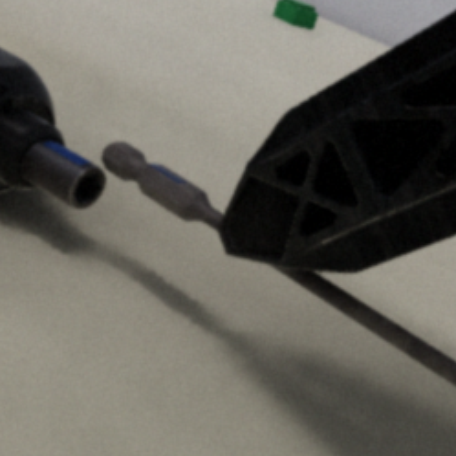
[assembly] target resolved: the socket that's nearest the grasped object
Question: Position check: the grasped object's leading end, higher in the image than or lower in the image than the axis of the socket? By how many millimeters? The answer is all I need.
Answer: 9.1 mm higher

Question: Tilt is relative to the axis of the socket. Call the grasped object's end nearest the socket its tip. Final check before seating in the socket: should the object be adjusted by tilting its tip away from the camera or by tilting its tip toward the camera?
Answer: It should be adjusted by tilting its tip 5° toward the camera.

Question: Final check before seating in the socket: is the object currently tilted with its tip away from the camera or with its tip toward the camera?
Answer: It is tilted with its tip 5° away from the camera.

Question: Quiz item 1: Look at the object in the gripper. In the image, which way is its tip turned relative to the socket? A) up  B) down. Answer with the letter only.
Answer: A

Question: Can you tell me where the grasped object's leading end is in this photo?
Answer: (112, 153)

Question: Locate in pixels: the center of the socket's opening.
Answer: (88, 188)

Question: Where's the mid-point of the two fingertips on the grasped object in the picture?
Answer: (237, 235)

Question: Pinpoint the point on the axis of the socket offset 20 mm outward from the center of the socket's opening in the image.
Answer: (158, 229)

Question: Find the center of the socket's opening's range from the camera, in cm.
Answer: 15.5 cm

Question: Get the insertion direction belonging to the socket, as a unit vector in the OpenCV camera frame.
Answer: [-0.85, -0.42, 0.31]

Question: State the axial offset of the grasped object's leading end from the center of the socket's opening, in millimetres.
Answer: 1.6

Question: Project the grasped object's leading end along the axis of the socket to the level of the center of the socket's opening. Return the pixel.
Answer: (106, 150)

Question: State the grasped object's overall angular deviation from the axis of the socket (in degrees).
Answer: 6
